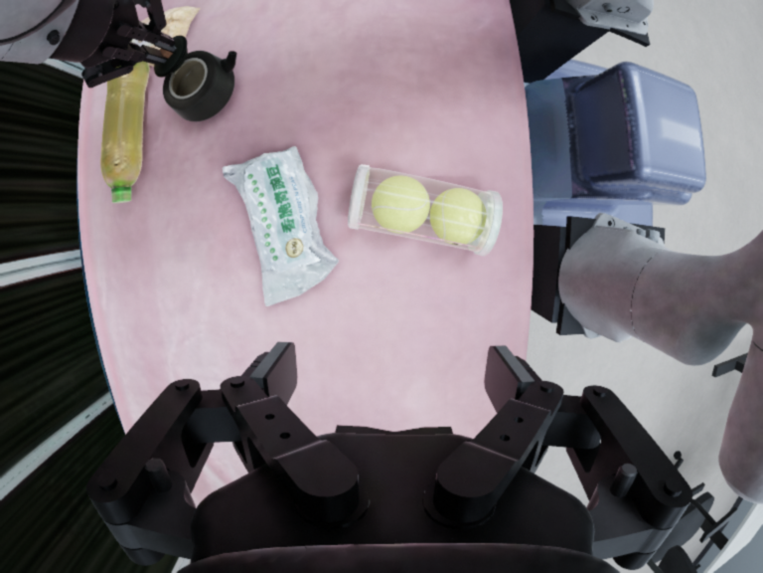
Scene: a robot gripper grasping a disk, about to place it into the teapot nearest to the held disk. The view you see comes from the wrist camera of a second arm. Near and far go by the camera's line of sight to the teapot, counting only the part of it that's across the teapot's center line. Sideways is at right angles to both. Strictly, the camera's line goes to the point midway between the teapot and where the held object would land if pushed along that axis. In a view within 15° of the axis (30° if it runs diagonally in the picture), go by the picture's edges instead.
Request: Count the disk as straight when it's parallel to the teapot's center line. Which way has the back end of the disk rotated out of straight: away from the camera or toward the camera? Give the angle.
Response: Away from the camera, 14.2°
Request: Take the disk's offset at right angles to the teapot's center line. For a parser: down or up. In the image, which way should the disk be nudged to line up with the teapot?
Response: down
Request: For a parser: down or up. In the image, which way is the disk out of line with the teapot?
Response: up
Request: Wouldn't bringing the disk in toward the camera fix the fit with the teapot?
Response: Yes
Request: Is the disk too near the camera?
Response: No
